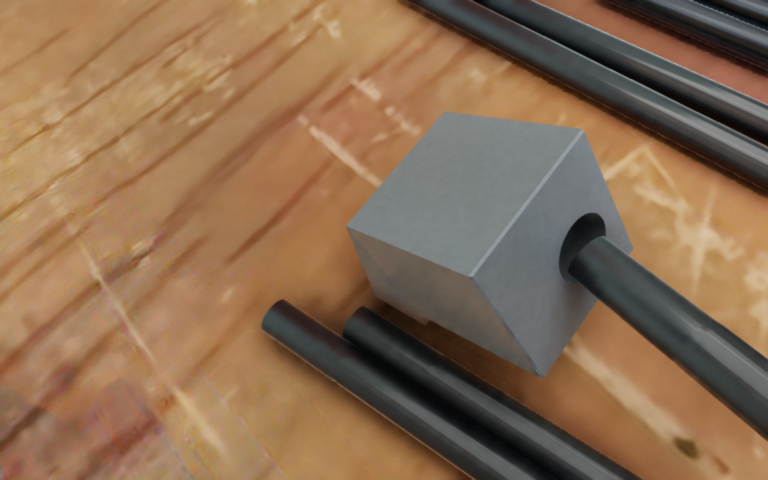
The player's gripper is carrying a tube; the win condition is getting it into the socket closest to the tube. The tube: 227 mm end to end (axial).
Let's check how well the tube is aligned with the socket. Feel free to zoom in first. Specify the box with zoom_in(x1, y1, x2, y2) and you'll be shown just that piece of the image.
zoom_in(488, 130, 768, 410)
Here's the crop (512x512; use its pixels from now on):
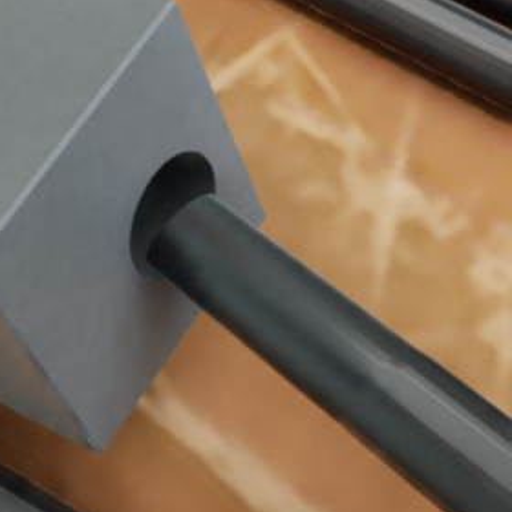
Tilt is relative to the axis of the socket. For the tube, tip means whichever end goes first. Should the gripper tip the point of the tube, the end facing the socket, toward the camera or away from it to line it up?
Away from it
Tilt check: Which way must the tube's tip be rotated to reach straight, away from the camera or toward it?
The tip must be rotated 10° away from the camera.
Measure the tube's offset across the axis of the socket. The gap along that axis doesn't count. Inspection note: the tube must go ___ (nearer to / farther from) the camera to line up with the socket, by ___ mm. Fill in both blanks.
Farther from, 1.1 mm
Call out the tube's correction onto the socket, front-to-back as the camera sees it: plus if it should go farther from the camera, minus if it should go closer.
+1.1 mm
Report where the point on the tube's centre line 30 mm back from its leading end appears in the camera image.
(394,400)
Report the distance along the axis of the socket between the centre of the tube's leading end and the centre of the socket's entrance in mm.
2.2 mm
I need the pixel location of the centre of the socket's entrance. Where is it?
(173,216)
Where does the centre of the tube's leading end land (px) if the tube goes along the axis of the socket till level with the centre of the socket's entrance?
(165,225)
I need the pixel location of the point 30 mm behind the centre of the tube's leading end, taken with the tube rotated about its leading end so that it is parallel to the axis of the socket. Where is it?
(432,309)
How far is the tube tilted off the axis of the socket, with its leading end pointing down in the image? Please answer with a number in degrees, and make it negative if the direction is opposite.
-20
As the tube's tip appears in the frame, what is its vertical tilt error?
Tip tilted up
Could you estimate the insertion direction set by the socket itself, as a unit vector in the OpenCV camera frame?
[-0.60, -0.25, 0.76]
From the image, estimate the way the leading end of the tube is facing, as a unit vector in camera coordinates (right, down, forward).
[-0.57, -0.59, 0.57]
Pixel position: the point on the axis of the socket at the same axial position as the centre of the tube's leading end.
(189,221)
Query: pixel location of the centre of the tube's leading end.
(180,230)
